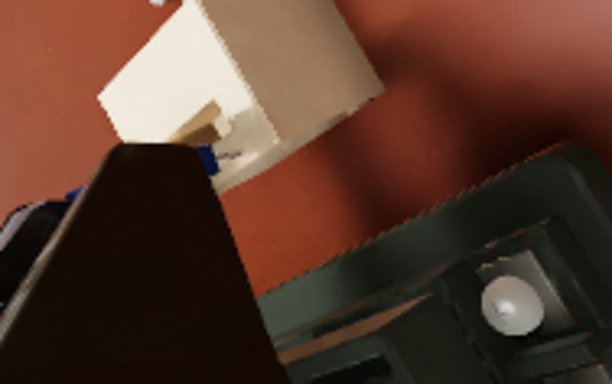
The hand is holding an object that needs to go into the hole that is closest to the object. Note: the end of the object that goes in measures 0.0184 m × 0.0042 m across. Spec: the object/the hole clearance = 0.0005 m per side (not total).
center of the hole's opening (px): (192, 139)
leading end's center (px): (215, 164)
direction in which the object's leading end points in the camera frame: [0.78, -0.21, 0.59]
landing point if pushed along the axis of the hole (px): (227, 158)
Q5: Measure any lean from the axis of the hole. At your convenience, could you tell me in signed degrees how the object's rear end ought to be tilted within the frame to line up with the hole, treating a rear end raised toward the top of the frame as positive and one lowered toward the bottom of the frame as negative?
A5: -8°
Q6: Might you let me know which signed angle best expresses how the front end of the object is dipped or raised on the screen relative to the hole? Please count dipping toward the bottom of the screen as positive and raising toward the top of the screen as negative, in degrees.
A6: +8°
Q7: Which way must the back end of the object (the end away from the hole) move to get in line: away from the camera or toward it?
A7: Away from the camera
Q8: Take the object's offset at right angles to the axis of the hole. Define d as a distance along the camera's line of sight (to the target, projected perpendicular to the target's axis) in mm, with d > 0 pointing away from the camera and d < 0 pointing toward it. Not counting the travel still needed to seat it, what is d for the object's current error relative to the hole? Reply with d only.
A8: -5.9
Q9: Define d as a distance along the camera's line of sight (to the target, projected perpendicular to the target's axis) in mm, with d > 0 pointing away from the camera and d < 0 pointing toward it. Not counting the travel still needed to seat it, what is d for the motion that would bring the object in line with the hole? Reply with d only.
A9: 5.9
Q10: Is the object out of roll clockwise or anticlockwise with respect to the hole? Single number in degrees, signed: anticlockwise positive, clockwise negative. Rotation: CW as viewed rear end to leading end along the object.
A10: -7
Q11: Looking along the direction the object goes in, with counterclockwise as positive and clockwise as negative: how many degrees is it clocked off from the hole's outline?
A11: -7°
